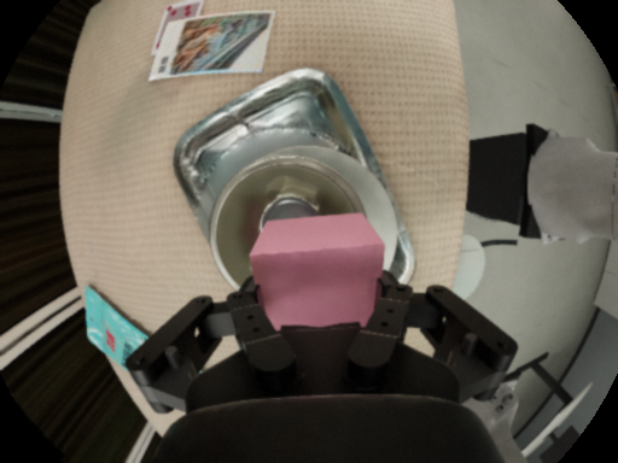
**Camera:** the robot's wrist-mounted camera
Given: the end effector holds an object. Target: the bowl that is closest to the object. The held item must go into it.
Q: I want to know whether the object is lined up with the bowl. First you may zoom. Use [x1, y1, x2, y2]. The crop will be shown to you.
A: [190, 80, 490, 380]
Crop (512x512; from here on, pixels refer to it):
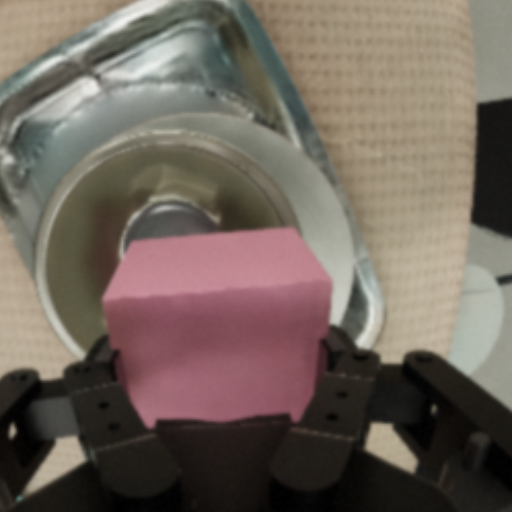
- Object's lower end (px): [216, 306]
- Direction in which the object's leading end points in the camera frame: [0.00, -0.36, 0.93]
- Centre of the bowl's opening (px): [165, 273]
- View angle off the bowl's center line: 16 deg
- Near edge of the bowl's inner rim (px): [175, 141]
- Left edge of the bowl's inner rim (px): [42, 261]
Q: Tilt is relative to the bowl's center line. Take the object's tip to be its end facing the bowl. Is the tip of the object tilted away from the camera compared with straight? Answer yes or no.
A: no
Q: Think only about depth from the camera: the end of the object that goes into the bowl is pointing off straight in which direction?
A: Toward the camera
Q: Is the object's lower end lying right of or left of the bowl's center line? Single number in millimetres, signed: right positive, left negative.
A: 25.3
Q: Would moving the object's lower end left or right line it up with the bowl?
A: Left
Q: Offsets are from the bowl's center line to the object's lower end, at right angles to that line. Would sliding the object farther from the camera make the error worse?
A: Yes
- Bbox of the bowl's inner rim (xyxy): [44, 142, 293, 385]
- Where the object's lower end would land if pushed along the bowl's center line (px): [215, 298]
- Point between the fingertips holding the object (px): [220, 342]
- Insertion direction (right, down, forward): [-0.01, -0.23, 0.97]
